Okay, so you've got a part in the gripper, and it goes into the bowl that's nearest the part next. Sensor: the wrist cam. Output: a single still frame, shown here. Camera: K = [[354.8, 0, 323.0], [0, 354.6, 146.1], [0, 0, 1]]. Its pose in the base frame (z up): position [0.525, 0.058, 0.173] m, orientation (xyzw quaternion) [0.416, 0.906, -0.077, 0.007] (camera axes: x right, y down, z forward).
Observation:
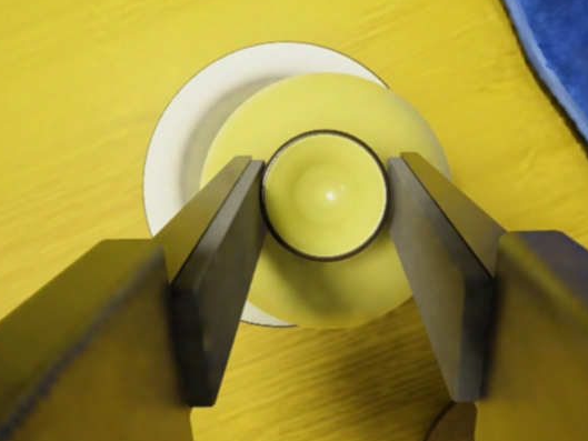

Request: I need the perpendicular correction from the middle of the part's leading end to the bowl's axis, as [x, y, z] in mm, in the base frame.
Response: [5.7, -14.8, 0.0]
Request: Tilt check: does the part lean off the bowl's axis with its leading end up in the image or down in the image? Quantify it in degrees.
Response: 0 degrees
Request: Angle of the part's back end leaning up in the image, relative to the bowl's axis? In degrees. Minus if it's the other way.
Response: 0
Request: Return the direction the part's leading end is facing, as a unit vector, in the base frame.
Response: [0.04, -0.05, -1.00]
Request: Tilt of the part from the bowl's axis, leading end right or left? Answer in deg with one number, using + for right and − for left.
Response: -4
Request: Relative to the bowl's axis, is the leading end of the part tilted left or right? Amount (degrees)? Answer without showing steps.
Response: 4 degrees left
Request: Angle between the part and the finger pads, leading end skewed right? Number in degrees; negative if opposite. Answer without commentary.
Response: 1
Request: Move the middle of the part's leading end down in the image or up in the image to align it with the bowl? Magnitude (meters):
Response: 0.0055 m up
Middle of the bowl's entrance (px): (280, 177)
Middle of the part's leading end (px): (325, 194)
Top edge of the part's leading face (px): (325, 73)
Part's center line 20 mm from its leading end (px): (325, 194)
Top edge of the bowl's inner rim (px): (282, 47)
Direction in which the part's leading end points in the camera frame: [0.01, 0.13, 0.99]
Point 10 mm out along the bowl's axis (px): (273, 175)
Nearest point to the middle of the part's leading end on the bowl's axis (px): (277, 176)
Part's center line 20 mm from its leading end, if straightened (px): (320, 194)
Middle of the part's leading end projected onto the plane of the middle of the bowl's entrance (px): (326, 194)
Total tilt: 4 degrees
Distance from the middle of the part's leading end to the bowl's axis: 0.0159 m
